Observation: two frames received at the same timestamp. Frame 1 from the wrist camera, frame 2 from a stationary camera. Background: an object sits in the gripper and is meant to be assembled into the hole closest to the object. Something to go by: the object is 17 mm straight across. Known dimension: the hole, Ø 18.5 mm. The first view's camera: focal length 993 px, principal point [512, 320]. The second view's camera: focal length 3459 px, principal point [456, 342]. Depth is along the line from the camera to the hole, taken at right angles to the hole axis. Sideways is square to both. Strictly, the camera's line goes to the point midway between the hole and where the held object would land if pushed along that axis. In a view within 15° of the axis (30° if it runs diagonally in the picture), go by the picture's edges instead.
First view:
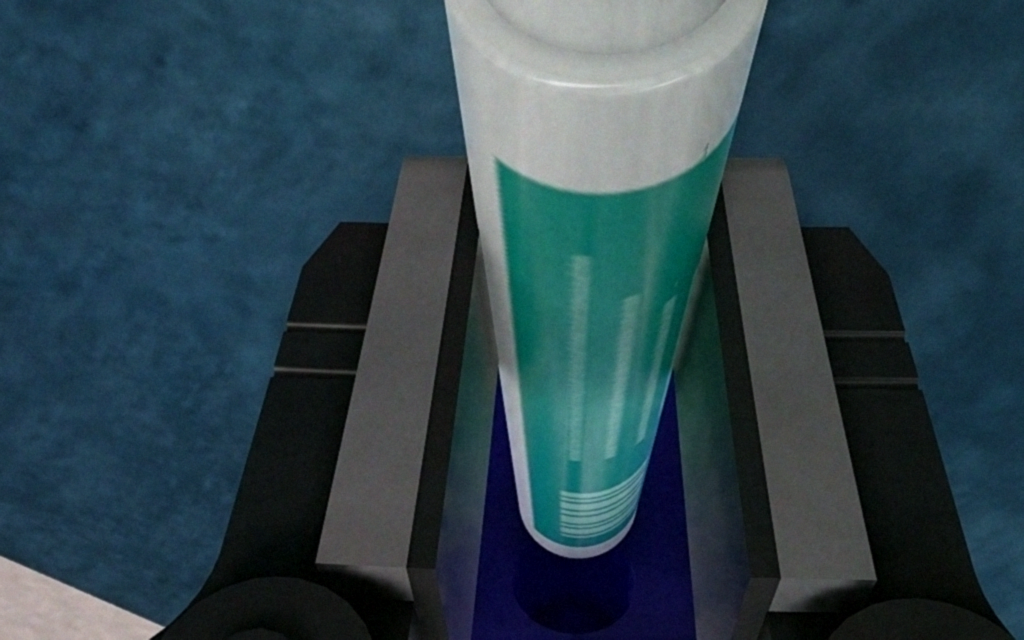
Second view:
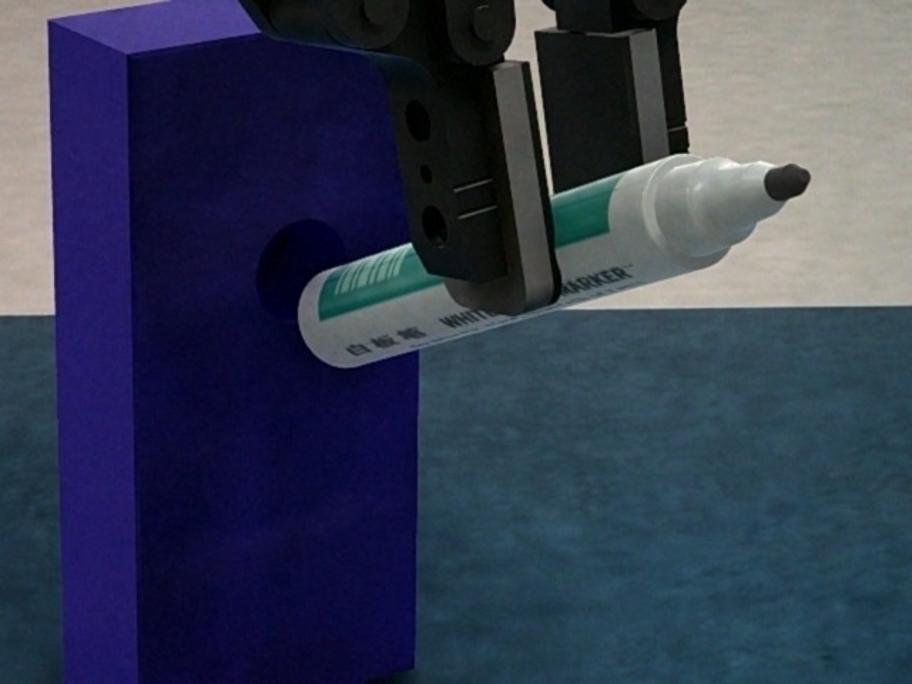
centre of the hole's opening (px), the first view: [573, 579]
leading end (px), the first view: [577, 500]
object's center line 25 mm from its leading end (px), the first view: [580, 446]
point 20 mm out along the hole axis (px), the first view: [576, 489]
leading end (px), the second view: [341, 318]
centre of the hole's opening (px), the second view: [301, 271]
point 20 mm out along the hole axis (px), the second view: [367, 303]
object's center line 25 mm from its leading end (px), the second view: [415, 295]
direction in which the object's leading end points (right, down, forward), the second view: [-0.51, 0.14, 0.85]
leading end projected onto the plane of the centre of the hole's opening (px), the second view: [302, 298]
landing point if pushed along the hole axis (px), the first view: [575, 552]
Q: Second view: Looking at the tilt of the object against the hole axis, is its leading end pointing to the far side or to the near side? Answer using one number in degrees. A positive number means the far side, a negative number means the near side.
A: 16
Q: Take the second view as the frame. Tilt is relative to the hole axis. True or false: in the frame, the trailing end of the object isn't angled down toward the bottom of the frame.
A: True
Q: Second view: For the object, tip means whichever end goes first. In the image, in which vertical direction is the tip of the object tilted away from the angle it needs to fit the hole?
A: Down
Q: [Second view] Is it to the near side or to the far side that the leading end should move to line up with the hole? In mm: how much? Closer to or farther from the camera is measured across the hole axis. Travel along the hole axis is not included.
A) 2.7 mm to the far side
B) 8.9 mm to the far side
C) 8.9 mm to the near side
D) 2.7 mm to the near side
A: D
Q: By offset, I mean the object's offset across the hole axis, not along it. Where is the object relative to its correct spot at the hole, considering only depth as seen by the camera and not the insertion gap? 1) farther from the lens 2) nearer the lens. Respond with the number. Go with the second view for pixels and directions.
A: 1
